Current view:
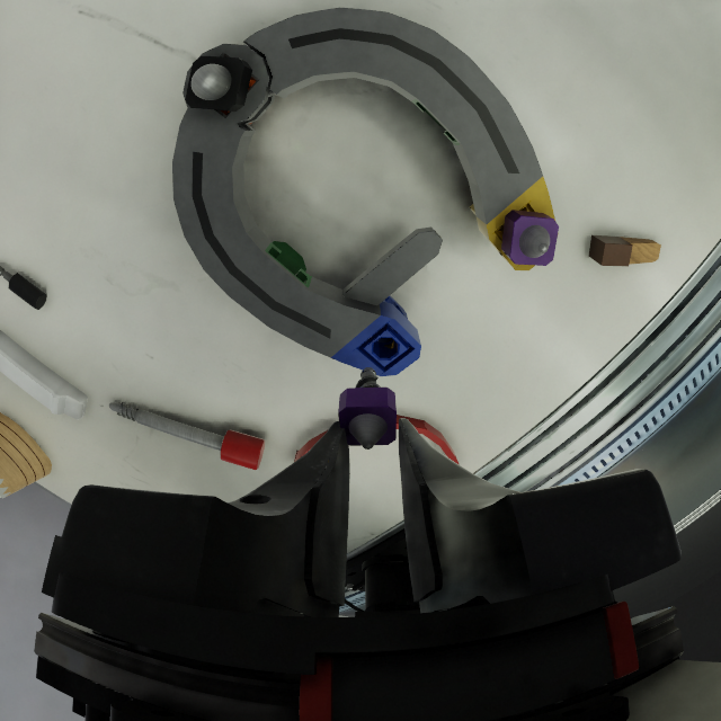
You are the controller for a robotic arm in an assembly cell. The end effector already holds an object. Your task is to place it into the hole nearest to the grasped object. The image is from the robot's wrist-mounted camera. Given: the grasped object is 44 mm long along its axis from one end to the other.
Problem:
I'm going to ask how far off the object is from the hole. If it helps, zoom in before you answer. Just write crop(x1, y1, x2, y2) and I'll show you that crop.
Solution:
crop(320, 320, 440, 440)
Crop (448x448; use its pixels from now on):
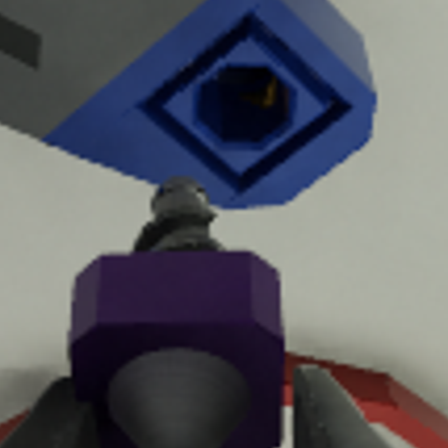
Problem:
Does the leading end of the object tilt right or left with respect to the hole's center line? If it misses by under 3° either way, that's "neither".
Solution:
neither
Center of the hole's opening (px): (244, 107)
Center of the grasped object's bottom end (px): (180, 191)
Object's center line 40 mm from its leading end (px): (178, 443)
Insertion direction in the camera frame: [0.01, -0.57, 0.82]
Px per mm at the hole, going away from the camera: 6.4
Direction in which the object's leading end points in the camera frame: [0.02, -0.59, 0.81]
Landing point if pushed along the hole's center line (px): (178, 107)
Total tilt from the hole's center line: 1.3°
